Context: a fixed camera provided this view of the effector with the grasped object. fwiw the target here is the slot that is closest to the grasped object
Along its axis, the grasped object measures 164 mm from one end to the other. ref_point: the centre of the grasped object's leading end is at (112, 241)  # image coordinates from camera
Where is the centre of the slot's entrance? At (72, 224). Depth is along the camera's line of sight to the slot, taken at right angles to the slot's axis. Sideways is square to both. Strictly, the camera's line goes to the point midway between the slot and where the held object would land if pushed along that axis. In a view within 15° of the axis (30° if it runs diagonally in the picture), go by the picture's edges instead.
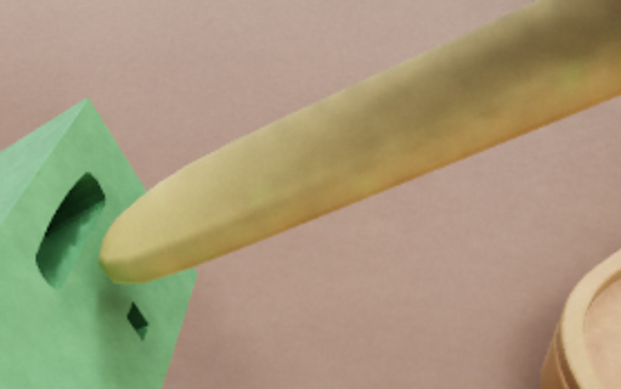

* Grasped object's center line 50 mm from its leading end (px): (533, 56)
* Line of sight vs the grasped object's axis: 54°
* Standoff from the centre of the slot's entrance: 2.5 mm
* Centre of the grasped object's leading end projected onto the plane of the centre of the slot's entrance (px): (96, 249)
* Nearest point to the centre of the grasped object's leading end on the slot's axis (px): (88, 216)
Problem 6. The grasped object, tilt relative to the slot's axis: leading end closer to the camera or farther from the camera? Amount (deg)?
Farther, 11°
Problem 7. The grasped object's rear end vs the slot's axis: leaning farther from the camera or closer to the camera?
Closer
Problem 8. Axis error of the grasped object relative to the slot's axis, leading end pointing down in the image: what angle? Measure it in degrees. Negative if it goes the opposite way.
-2
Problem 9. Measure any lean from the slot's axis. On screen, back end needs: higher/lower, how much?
Higher, 2°
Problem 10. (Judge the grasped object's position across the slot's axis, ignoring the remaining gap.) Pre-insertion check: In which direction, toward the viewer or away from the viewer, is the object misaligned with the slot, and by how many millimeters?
Away from the viewer, 3.0 mm
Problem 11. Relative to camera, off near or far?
Far
